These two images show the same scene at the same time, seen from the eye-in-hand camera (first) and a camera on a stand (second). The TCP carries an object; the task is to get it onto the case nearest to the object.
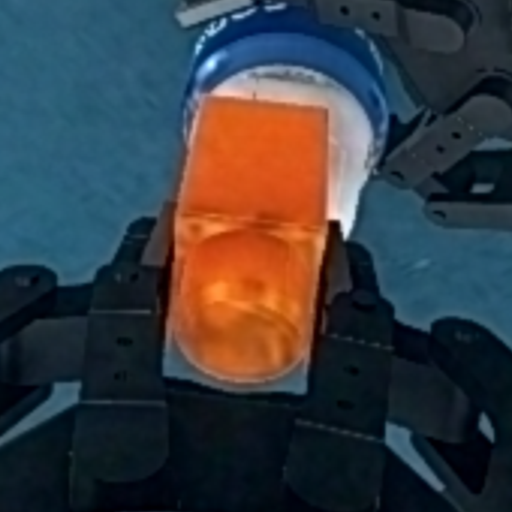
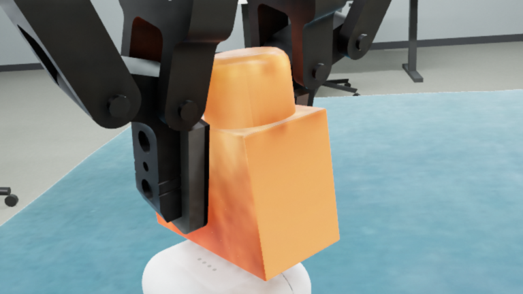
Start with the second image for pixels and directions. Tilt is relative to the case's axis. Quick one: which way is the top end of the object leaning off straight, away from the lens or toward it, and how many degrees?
Away from the lens, 3°
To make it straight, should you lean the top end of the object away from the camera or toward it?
toward
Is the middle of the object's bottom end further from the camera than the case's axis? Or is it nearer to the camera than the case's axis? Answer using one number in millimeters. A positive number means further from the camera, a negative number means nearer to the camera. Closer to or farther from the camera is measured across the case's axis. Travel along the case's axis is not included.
-1.0
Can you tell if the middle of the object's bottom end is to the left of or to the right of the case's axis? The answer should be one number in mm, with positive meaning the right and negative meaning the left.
7.3
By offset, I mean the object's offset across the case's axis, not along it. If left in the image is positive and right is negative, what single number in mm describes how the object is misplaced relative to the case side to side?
-7.3 mm
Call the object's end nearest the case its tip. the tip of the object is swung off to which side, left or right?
right
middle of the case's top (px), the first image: [276, 192]
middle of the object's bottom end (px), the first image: [253, 197]
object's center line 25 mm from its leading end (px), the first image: [245, 269]
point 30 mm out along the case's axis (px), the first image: [267, 269]
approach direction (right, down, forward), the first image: [0.12, -0.51, 0.85]
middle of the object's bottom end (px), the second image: [241, 231]
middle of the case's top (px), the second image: [221, 257]
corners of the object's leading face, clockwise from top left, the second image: [157, 223], [224, 195], [340, 240], [265, 283]
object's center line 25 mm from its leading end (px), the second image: [229, 159]
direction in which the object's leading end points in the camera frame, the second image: [0.14, 0.95, 0.29]
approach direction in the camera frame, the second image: [0.08, 0.94, 0.33]
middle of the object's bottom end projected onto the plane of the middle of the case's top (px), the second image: [243, 256]
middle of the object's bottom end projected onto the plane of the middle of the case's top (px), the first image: [257, 175]
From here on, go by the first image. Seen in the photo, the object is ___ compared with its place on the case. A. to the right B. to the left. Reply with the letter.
B
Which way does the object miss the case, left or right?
left
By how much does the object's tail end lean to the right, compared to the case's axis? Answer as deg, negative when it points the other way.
1
